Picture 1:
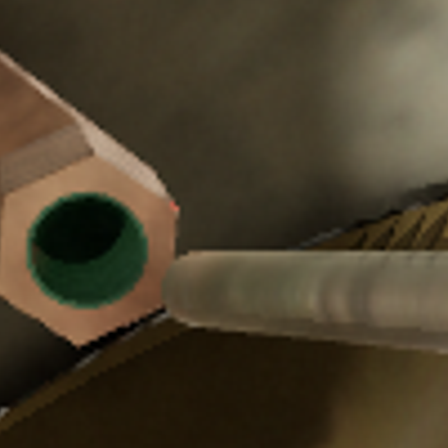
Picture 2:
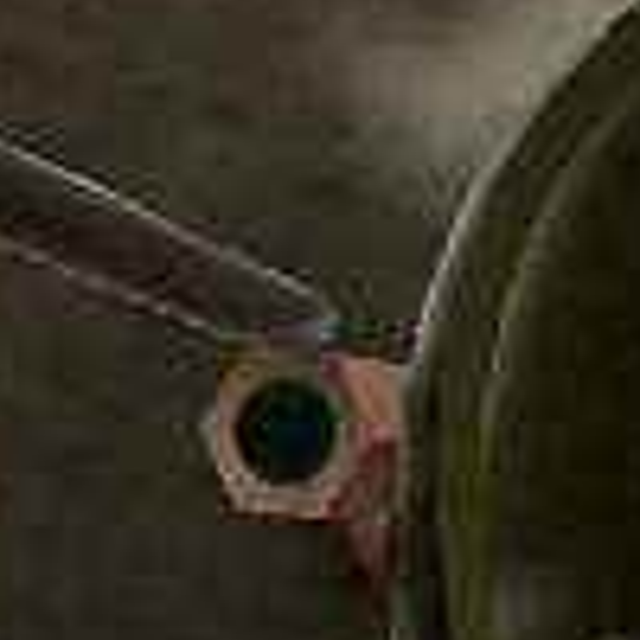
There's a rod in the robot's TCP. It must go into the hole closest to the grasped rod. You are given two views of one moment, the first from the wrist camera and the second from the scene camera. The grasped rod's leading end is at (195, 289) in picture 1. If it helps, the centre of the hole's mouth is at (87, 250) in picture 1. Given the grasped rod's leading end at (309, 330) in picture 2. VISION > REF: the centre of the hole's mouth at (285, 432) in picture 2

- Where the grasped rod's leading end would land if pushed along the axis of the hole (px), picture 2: (319, 332)
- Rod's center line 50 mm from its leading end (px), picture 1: (378, 298)
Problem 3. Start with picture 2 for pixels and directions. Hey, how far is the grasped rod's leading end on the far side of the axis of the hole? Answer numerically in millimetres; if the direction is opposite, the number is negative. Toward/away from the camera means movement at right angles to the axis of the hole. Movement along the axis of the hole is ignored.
-1.9
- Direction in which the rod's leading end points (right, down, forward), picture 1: [-0.45, 0.00, 0.89]
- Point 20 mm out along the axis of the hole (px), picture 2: (157, 423)
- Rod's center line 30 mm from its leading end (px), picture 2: (59, 219)
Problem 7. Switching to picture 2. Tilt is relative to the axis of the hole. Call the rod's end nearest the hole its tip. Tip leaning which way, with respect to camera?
Toward the camera.
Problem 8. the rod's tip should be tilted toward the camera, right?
no
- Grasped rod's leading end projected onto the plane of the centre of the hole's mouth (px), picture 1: (193, 286)
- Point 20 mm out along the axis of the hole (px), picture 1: (98, 283)
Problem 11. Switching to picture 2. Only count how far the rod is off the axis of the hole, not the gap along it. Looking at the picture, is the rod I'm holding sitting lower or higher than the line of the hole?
higher
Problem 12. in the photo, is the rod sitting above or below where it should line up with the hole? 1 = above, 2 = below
1
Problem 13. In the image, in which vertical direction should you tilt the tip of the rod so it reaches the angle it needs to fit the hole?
Up
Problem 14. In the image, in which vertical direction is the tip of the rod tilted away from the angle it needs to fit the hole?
Down
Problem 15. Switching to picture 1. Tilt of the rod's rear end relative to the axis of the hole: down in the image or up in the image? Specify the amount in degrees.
Up, 6.8°
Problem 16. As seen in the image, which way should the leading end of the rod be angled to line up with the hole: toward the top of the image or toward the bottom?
top
